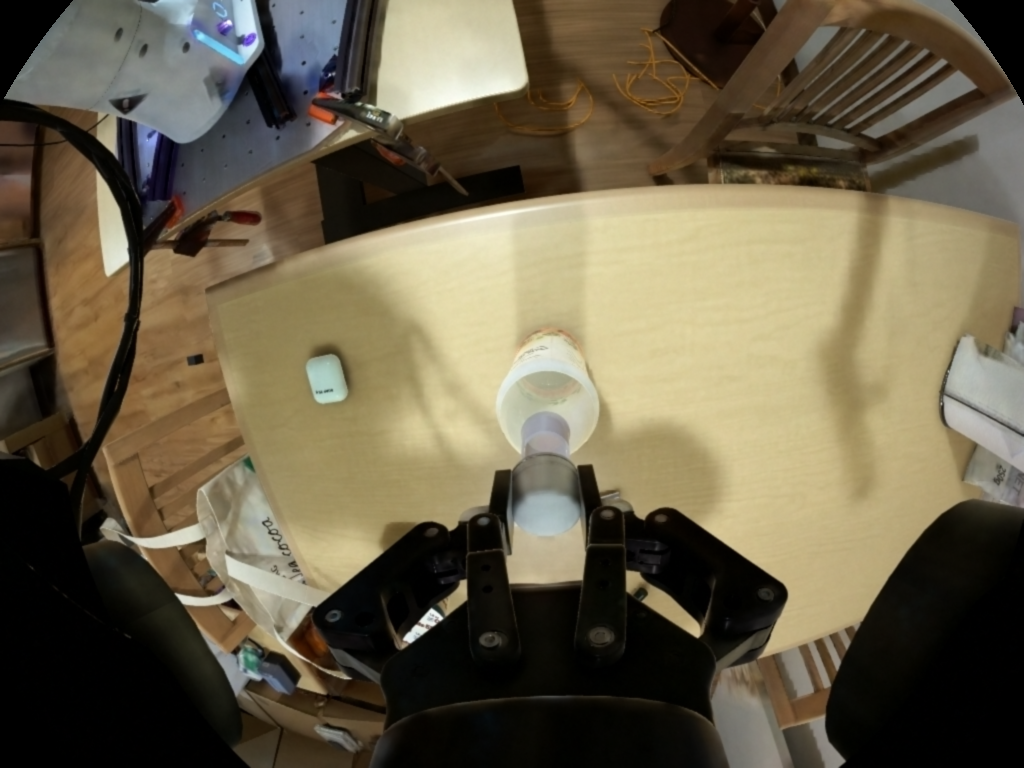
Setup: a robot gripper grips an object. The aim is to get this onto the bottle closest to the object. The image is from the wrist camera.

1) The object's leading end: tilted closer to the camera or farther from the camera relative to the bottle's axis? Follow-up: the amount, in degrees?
Closer, 11 degrees

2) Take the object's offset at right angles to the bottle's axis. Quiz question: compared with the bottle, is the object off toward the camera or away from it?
Away from it

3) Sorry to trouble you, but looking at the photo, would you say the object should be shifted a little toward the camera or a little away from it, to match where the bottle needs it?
toward

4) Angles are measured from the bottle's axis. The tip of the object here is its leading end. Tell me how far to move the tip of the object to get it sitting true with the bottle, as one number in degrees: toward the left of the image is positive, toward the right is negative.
-3°

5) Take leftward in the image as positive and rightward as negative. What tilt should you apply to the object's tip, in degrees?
-3°

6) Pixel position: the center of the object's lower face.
(544, 477)

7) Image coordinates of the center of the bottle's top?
(545, 453)

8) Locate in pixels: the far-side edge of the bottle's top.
(544, 474)

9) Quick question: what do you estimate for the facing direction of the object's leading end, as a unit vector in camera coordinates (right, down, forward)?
[0.04, -0.47, 0.88]

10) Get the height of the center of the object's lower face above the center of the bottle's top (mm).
18.6 mm

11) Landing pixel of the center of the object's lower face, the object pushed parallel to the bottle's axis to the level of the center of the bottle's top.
(545, 459)
